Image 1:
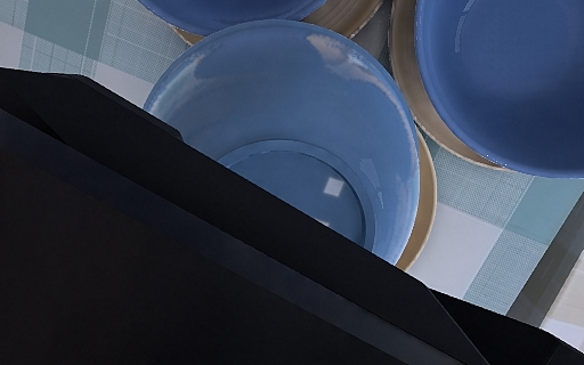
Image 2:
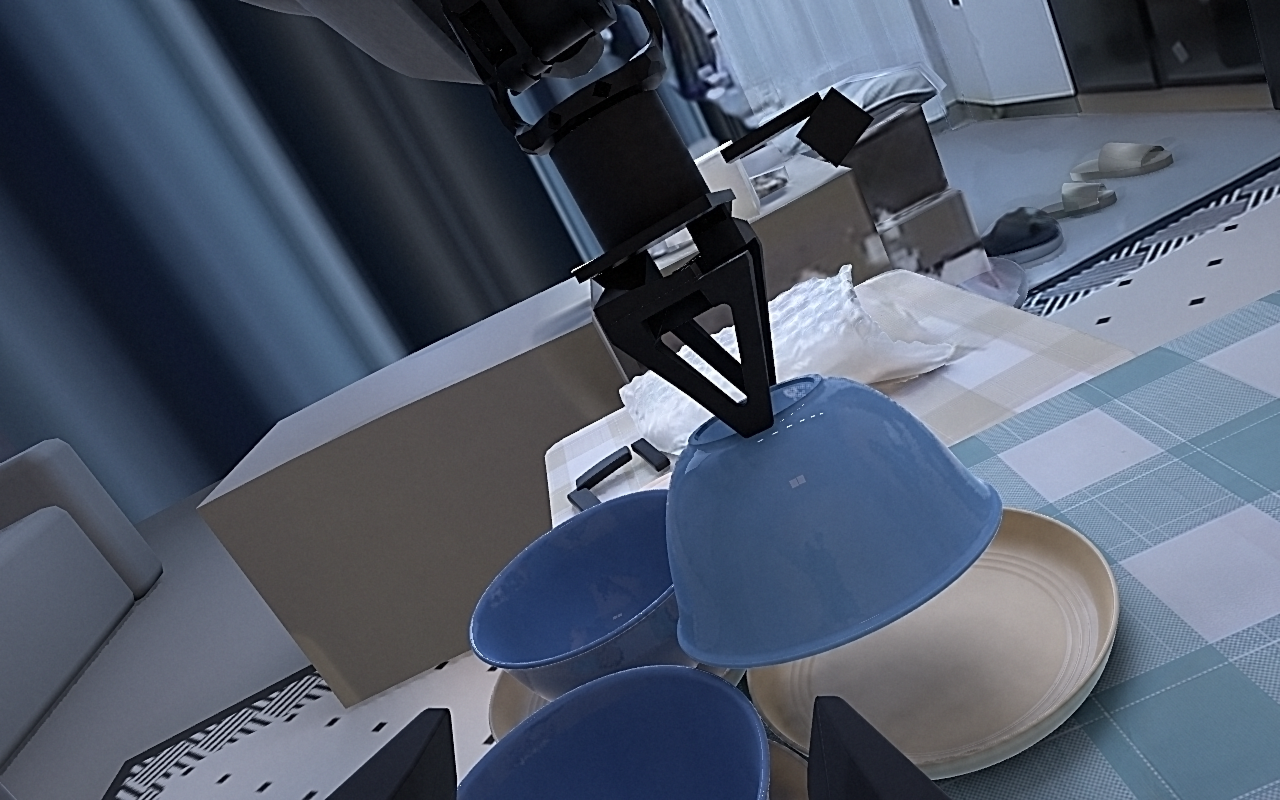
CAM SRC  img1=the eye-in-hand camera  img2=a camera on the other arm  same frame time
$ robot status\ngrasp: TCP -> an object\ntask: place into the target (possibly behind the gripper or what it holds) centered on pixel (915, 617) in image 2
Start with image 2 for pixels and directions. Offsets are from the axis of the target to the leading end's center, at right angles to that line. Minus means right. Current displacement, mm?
27.1 mm
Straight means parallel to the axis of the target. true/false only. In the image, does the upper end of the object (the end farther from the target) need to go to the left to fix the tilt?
false
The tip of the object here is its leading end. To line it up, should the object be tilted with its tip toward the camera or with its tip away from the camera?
Tilt it 11° with its tip away from the camera.
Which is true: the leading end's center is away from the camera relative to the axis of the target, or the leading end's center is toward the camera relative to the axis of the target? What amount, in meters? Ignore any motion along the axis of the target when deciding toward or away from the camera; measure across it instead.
Toward, 0.0242 m
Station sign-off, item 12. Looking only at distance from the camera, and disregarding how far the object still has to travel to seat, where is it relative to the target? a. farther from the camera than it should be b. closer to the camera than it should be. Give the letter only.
b
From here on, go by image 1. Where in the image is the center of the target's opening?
(307, 199)
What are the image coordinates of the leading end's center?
(278, 173)
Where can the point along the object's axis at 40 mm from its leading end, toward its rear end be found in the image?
(278, 194)
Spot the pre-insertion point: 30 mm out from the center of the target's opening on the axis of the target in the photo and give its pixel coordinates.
(302, 210)
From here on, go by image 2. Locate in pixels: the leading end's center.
(832, 563)
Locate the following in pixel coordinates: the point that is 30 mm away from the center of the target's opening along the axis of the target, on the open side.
(896, 574)
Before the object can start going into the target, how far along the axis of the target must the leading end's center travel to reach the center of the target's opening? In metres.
0.0670 m
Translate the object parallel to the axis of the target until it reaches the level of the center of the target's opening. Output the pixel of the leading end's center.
(880, 664)
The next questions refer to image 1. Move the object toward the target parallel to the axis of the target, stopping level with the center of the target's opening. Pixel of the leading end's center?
(294, 156)
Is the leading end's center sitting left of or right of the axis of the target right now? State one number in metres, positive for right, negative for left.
-0.0107
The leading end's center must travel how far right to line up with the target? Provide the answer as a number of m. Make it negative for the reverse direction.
0.0107
